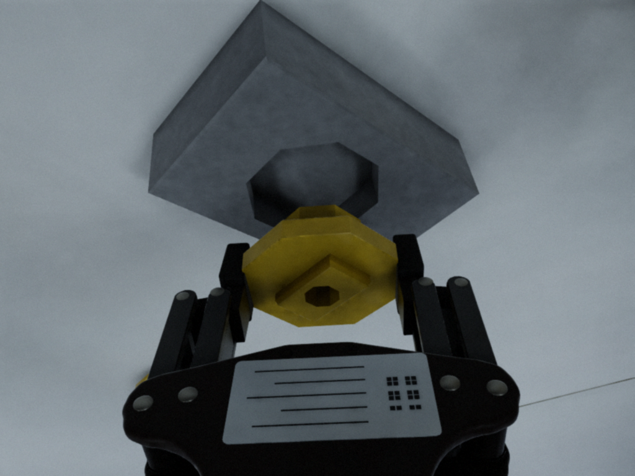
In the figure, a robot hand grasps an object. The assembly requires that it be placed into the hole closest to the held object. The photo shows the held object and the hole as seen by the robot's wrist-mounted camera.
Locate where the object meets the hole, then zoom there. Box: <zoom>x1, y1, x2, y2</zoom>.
<zoom>170, 70, 450, 350</zoom>
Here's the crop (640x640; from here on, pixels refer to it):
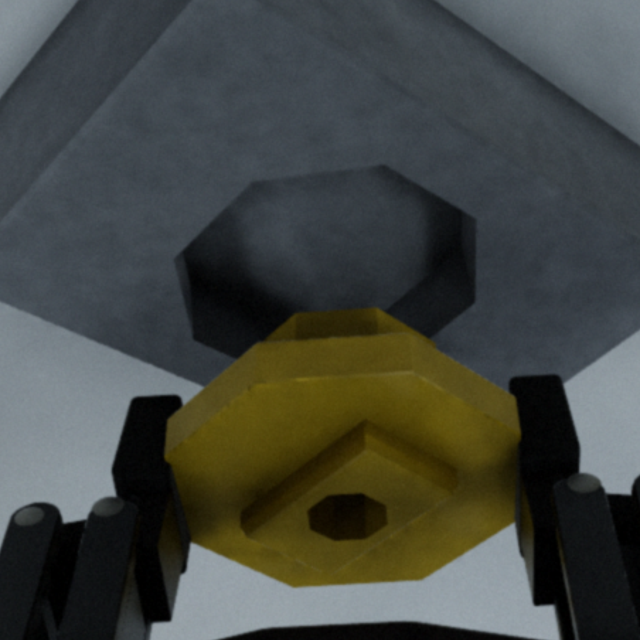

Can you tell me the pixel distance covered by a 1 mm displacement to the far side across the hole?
4.3

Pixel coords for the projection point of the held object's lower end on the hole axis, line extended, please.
(342, 363)

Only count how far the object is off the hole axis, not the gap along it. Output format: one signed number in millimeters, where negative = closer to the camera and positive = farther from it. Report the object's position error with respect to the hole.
2.5

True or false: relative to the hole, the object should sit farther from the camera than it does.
False

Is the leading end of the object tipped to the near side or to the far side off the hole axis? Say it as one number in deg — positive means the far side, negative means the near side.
+3.5

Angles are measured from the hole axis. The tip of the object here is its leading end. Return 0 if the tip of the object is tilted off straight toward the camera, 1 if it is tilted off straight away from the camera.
1

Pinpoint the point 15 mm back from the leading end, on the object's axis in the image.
(345, 452)

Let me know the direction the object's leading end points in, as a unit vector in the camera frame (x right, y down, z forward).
[-0.02, -0.75, 0.66]

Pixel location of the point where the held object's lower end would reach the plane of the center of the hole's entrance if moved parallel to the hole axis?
(331, 292)

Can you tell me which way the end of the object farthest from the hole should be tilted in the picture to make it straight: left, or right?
Right

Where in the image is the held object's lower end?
(343, 373)
